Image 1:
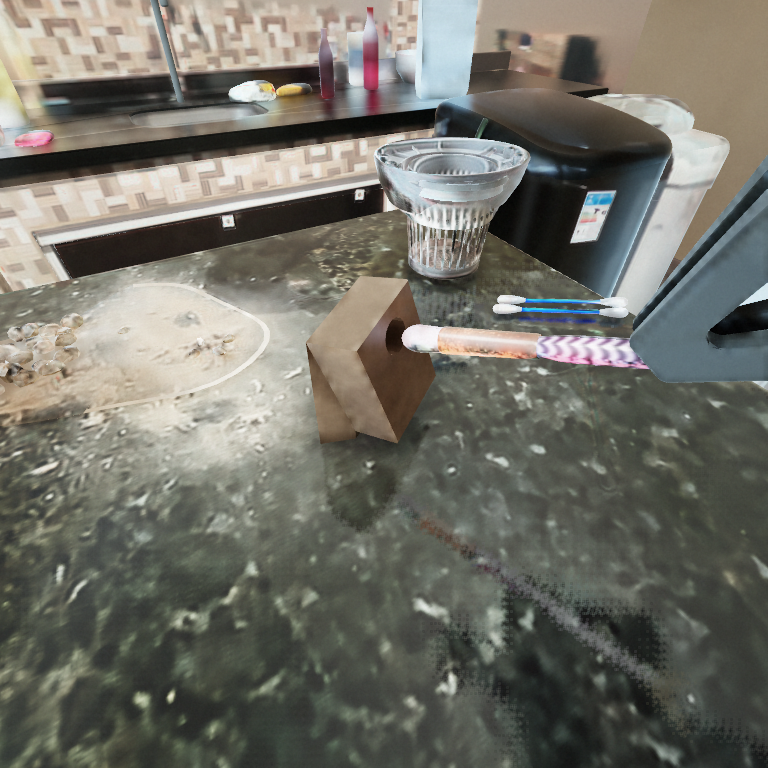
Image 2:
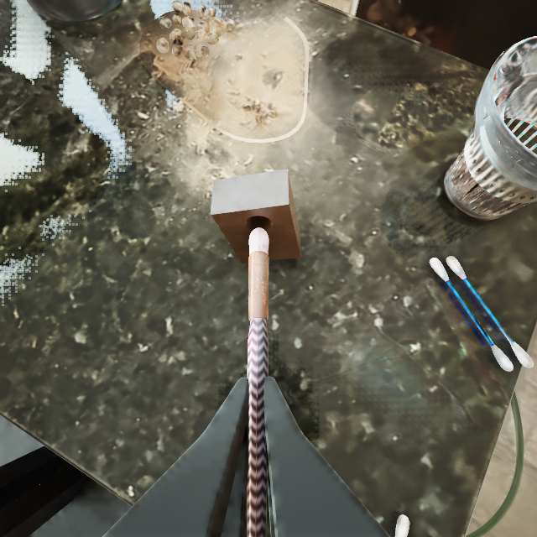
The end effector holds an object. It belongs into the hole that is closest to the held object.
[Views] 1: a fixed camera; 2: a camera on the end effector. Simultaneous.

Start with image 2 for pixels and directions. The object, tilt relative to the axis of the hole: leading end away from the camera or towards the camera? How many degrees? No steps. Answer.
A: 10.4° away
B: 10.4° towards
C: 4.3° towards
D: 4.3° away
D
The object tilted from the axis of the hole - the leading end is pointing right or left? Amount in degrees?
left, 0.4°
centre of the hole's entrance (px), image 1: (395, 336)
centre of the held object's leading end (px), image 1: (403, 337)
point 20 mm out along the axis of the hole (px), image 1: (447, 344)
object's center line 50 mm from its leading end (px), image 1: (551, 347)
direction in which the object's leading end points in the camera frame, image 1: [-0.83, -0.12, 0.55]
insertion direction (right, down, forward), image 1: [-0.84, -0.18, 0.51]
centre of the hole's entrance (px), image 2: (258, 224)
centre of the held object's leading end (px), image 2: (259, 229)
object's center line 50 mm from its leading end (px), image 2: (258, 328)
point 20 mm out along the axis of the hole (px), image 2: (257, 260)
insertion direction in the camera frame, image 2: [0.00, -0.90, 0.45]
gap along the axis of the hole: 2.9 mm
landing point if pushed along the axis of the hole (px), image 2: (259, 224)
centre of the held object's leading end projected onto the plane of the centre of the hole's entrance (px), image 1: (396, 336)
